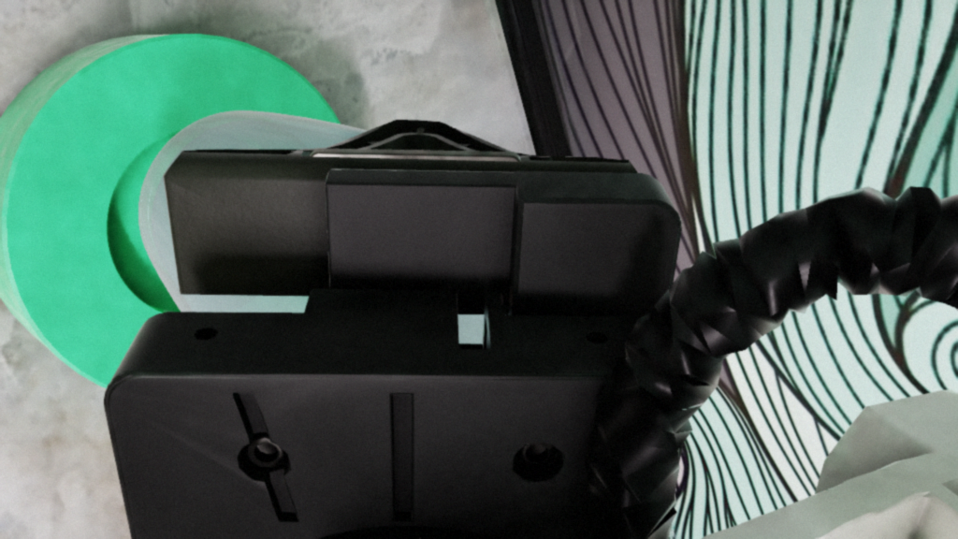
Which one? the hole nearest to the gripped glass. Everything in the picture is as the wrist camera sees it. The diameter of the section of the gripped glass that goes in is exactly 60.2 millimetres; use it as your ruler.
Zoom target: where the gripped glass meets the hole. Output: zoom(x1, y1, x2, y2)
zoom(100, 0, 540, 440)
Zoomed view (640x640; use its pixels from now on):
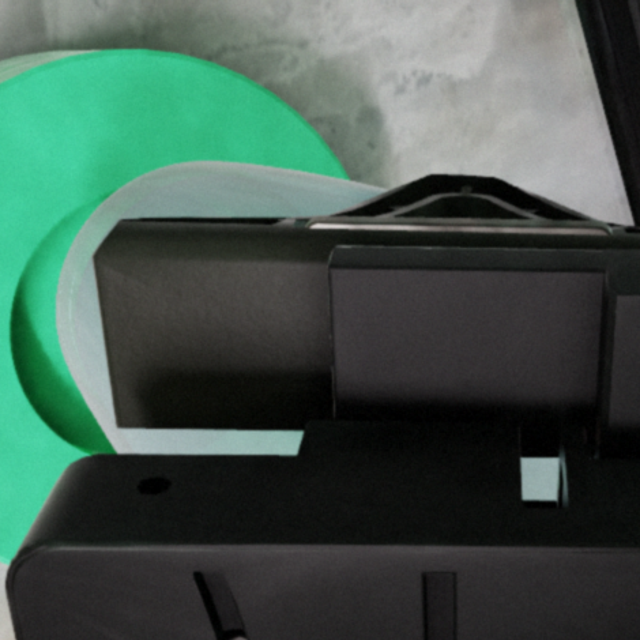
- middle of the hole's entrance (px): (155, 327)
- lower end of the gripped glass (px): (190, 295)
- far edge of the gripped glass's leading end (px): (298, 331)
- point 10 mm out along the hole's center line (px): (175, 334)
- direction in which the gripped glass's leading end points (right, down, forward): [-0.65, -0.35, 0.67]
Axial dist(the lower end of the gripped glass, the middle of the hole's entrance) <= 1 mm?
no
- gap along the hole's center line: 20.4 mm
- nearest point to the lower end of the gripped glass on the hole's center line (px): (196, 341)
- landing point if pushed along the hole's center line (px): (149, 282)
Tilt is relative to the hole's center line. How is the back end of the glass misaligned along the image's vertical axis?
Tilted down
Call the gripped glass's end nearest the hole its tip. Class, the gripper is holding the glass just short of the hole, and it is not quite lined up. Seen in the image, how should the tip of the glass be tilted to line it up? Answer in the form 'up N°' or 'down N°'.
down 8.9°
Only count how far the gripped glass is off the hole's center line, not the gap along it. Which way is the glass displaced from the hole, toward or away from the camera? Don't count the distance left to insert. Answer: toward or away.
toward
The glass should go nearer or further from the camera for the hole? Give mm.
Further, 4.7 mm.
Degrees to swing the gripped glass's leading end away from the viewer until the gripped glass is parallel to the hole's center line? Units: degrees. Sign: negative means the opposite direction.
+5.1
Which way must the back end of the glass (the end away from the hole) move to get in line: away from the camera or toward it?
Toward it
